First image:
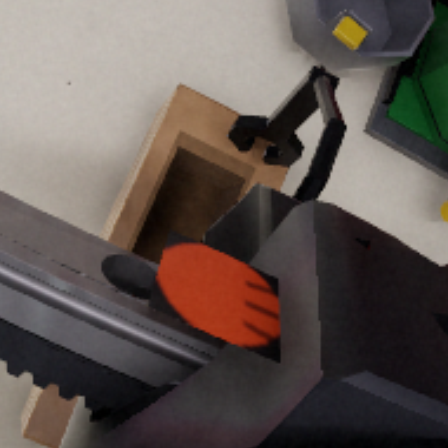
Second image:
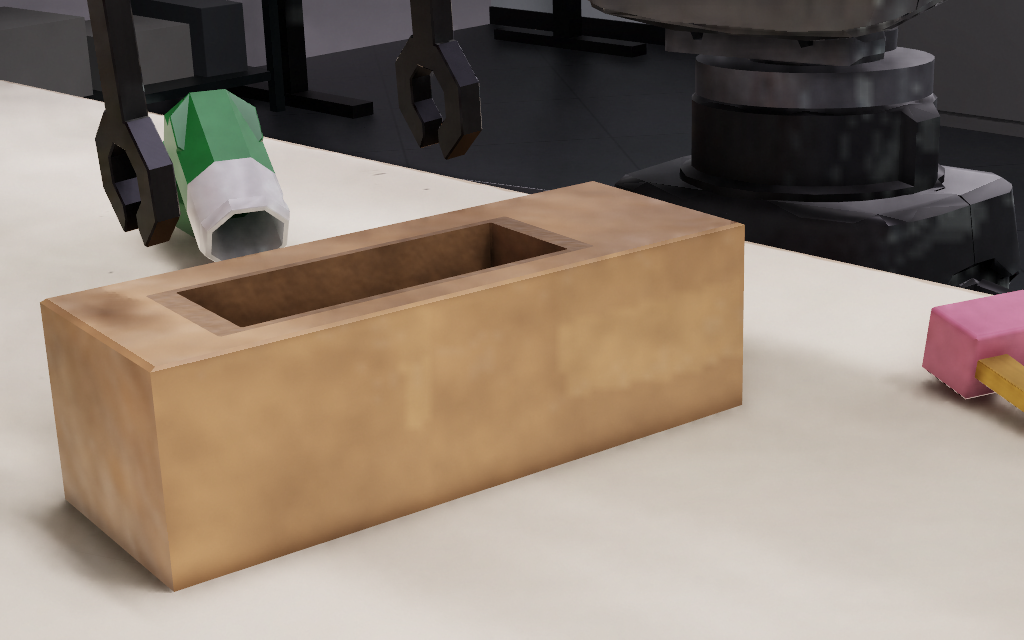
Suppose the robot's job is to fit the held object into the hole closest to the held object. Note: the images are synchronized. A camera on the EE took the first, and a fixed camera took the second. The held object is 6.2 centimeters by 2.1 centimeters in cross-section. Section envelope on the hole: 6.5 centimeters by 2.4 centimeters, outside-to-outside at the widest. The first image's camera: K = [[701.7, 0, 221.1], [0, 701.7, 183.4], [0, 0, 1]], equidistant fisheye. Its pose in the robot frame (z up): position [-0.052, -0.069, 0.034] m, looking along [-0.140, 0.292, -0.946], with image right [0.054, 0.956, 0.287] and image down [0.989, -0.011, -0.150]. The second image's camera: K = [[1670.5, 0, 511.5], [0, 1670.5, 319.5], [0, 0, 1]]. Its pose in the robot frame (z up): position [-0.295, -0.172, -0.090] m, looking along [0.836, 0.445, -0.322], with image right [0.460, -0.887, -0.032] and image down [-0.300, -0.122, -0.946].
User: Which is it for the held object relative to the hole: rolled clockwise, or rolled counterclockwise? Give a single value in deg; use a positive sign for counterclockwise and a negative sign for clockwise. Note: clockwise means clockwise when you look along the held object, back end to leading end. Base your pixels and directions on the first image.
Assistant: -1
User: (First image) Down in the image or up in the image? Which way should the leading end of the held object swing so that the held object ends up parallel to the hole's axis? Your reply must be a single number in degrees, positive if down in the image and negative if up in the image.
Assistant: -7
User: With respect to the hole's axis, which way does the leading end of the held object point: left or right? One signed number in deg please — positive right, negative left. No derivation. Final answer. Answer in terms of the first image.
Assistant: +2
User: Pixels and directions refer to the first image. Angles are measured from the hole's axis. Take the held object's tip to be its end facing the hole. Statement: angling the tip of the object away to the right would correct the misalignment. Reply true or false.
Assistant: false
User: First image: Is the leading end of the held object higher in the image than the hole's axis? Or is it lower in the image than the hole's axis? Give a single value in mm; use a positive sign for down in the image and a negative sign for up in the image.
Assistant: -5
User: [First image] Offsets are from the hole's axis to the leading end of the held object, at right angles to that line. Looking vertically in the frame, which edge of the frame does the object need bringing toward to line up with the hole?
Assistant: The bottom edge
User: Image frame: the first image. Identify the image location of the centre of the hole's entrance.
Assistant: (171, 256)
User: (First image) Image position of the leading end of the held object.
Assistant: (220, 236)
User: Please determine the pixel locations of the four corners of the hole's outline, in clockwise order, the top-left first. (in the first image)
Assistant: (178, 145), (245, 179), (165, 370), (92, 339)
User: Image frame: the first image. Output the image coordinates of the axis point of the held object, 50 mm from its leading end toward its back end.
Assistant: (274, 193)
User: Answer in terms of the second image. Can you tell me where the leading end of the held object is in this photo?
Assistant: (302, 191)
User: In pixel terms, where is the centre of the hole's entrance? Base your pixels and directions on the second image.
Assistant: (377, 270)
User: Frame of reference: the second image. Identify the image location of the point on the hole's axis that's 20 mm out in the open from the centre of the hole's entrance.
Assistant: (370, 157)
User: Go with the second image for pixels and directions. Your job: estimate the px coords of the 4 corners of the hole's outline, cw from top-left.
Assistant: (175, 292), (490, 222), (568, 249), (241, 327)
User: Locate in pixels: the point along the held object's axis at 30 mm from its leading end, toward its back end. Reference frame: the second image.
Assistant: (281, 20)
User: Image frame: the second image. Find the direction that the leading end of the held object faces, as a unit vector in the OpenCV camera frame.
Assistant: [0.06, 0.90, 0.43]
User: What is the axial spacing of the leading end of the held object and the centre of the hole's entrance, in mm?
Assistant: 14 mm
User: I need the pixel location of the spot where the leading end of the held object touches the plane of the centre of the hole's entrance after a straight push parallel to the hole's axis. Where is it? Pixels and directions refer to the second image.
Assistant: (307, 270)
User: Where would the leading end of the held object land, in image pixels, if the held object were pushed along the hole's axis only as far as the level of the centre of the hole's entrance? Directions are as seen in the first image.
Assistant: (206, 240)
